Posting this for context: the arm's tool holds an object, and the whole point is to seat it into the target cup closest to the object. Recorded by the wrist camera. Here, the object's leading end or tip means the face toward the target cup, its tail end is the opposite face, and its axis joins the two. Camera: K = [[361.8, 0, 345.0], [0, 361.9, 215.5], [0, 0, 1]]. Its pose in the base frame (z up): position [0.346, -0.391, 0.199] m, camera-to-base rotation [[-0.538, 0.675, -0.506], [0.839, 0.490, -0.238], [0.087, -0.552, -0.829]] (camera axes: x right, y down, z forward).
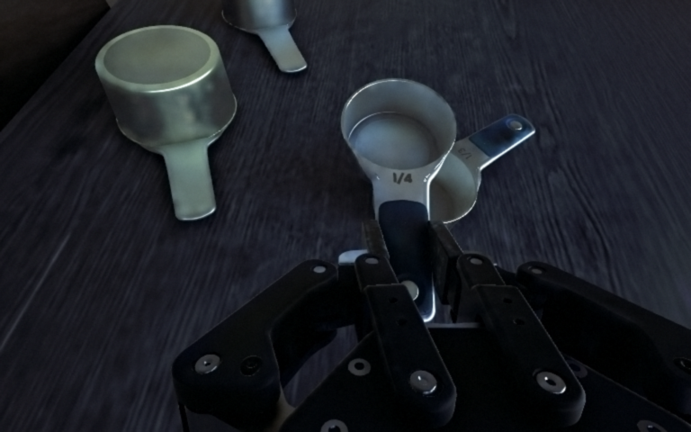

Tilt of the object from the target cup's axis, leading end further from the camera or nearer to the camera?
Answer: Further

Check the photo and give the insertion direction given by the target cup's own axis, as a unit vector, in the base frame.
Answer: [0.00, 0.00, -1.00]

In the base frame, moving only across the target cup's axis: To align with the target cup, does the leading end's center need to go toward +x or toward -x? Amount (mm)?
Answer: 8.6 mm -x

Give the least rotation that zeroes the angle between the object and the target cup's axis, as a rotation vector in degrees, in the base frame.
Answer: [2, -10, 0]

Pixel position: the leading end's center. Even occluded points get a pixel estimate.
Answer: [392, 149]

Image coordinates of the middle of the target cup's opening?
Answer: [425, 178]

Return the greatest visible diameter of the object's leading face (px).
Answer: 94

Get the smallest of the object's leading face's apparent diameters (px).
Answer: 78

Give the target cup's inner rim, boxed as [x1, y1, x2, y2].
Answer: [375, 142, 475, 220]

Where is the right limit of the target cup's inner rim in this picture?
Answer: [475, 195]

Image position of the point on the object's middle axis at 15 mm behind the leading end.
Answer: [395, 133]

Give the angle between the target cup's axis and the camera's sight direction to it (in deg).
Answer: 43

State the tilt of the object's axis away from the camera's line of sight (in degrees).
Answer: 35

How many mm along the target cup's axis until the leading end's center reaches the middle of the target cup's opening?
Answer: 18.4 mm

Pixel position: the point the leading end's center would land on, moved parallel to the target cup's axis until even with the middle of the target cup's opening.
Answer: [386, 170]

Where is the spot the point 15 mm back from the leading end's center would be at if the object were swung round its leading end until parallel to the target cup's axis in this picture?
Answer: [397, 130]
